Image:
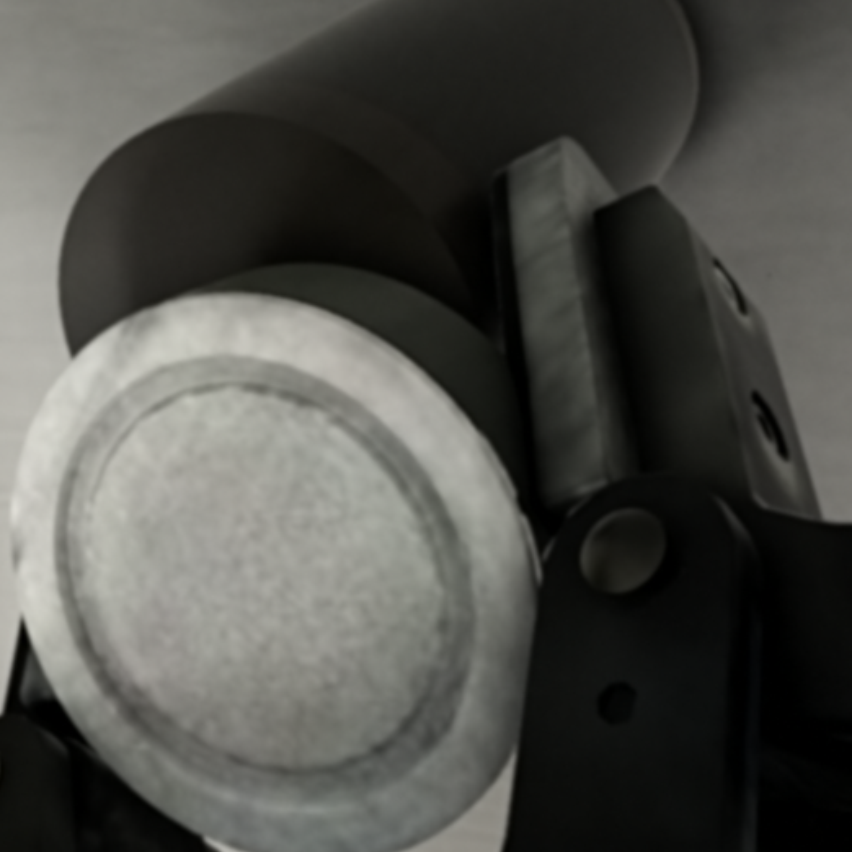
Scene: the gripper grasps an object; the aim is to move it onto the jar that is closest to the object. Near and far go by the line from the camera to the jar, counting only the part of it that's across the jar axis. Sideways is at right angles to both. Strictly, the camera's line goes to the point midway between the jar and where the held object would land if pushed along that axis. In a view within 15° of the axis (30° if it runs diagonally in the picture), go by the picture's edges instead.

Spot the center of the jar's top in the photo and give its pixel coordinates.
[256, 339]
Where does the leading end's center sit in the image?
[324, 525]
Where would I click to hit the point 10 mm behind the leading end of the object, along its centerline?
[267, 569]
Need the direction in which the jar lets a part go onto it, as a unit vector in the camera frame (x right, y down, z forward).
[0.48, -0.34, 0.81]
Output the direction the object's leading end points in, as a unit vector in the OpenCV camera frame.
[0.48, -0.13, 0.87]
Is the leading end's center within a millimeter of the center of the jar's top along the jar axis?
No
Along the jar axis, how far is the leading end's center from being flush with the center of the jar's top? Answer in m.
0.0126 m
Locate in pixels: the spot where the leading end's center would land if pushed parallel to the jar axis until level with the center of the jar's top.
[384, 448]
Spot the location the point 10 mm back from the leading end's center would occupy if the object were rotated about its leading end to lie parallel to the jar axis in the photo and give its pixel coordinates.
[267, 597]
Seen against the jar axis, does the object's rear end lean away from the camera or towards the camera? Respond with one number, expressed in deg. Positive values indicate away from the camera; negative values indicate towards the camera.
-10
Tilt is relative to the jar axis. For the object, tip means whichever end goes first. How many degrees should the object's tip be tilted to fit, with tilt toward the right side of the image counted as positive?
-8°
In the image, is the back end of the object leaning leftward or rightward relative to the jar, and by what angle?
Leftward, 8°
